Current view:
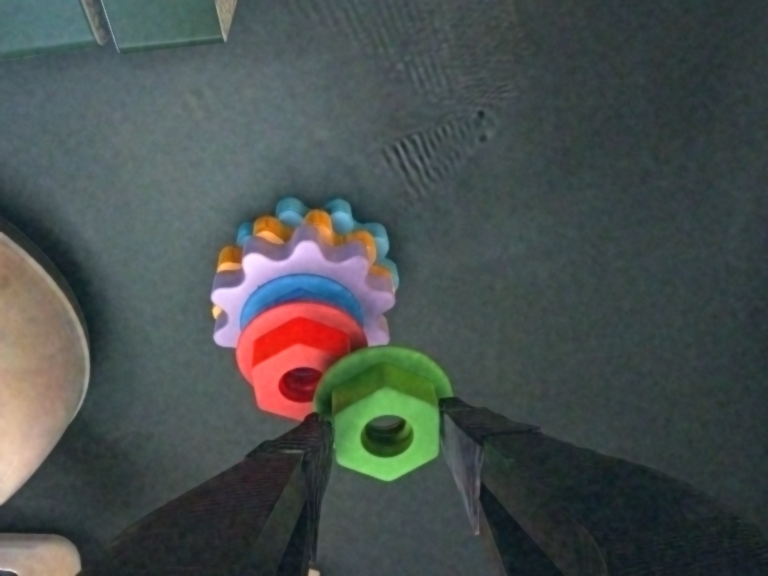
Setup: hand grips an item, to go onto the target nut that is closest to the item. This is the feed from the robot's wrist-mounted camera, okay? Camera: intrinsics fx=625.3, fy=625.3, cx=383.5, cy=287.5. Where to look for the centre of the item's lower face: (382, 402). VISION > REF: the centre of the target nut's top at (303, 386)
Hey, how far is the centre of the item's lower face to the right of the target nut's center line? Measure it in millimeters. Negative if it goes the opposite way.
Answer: 19.4

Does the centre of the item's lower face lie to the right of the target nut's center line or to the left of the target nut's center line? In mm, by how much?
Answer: 19.4 mm right

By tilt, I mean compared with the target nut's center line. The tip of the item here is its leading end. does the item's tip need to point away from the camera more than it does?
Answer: no

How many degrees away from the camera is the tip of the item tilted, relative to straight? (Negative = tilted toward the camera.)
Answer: 11.1°

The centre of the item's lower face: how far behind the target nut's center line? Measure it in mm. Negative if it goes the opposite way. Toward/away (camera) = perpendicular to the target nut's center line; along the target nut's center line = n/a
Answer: 3.3

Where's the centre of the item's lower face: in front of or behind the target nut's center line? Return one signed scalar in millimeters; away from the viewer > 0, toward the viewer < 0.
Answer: 3.3

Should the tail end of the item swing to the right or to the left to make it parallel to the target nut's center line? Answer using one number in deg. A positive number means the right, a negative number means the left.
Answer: 1.4

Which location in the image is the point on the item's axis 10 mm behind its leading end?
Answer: (386, 428)

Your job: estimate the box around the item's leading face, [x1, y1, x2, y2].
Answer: [313, 342, 452, 457]

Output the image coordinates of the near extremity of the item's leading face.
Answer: (381, 342)

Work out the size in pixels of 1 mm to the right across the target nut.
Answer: 4.0

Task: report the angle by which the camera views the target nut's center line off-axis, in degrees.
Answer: 45.6

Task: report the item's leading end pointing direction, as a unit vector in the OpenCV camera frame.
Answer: [-0.08, -0.44, 0.90]

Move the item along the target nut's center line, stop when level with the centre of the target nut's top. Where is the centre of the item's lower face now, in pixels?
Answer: (381, 388)

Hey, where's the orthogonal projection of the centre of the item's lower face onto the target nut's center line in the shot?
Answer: (303, 400)
